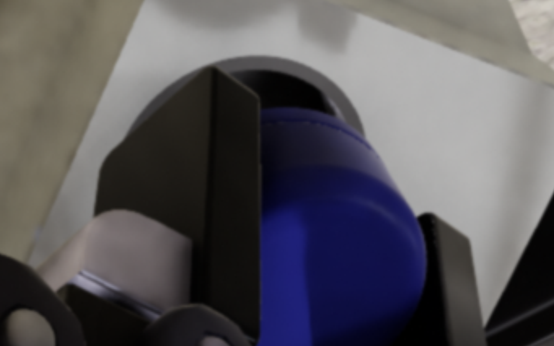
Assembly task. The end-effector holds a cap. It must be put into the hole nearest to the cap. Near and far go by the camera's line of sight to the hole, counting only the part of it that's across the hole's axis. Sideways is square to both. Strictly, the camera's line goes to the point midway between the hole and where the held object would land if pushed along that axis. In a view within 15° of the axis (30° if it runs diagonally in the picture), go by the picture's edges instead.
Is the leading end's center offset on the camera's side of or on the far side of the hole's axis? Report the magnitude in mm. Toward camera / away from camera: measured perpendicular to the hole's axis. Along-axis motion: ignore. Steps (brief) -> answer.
Leading end at [272, 215], hole at [244, 178]
Gap along the axis ≈ 14.9 mm
Pushed straight in, it lands at [239, 166]
Its miss has a component of 12.8 px towards the camera
Scale that way ≈ 6.31 px/mm
Offset = 12.8 / 6.31 = 2.0 mm
=> camera's side, 2.0 mm
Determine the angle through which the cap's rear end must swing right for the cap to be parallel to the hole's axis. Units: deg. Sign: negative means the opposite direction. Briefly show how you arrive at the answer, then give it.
Leading end at [272, 215]
10 mm back along its center line: [290, 258]
If it were straight, that would be at [296, 253]
The difference has a component of 7.2 px left
At about 8.5 px/mm, that's 7.2 / 8.5 = 0.8 mm
Its rear end leans asin(0.8 / 10) = 5° that way, so its leading end points right
=> 5
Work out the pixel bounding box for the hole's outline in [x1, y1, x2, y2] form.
[127, 70, 354, 282]
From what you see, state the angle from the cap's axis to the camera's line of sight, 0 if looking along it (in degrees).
33°
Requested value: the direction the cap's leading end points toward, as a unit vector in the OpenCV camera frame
[-0.32, -0.39, 0.87]
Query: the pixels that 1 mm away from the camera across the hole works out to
6.3
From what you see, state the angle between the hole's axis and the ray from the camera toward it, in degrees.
30°
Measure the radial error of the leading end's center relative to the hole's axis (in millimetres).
2.1 mm
